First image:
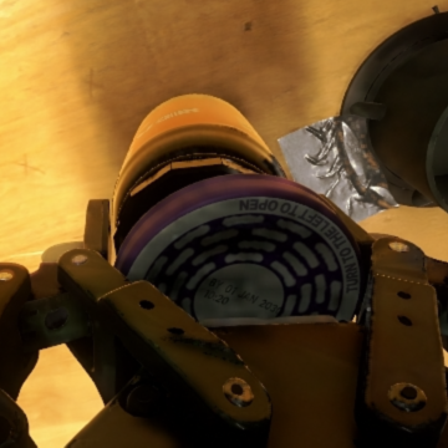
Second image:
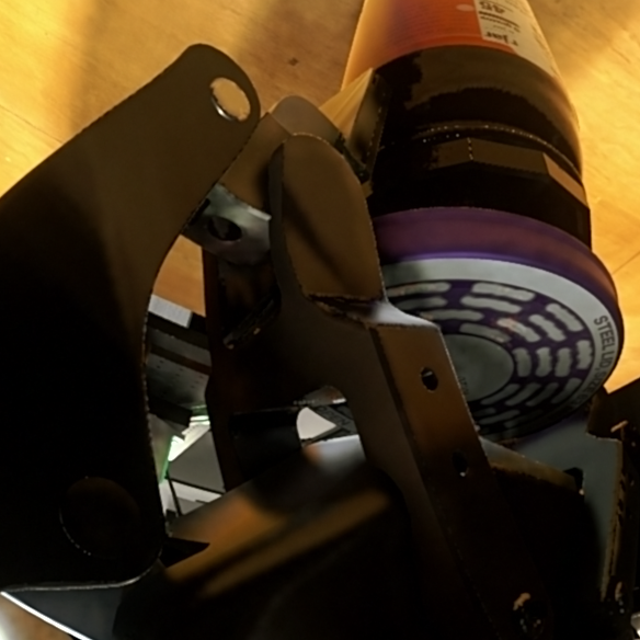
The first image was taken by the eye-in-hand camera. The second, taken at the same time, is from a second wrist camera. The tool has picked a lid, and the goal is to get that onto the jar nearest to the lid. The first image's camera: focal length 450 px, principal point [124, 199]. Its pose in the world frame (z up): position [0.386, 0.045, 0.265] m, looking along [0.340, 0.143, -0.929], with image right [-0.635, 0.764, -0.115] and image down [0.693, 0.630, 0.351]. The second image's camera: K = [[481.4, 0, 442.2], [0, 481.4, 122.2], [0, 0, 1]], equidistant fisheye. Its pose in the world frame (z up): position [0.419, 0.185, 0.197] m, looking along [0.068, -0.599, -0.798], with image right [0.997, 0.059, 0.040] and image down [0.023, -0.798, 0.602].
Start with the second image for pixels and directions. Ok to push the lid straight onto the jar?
Not yet. Tilt the lid's tail end 10° away from the viewer, pivoting on its leading end. Move the lid 4.9 mm to the right and 4.1 mm away from the viewer. Then guide it straight on.
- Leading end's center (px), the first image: [231, 283]
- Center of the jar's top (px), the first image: [204, 251]
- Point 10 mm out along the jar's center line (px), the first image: [206, 266]
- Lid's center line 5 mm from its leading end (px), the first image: [236, 295]
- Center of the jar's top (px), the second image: [464, 260]
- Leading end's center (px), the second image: [446, 340]
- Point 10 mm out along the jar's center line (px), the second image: [467, 296]
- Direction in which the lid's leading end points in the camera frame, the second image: [-0.02, -0.46, 0.89]
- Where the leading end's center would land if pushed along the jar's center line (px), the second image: [442, 250]
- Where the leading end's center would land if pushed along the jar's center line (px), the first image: [224, 247]
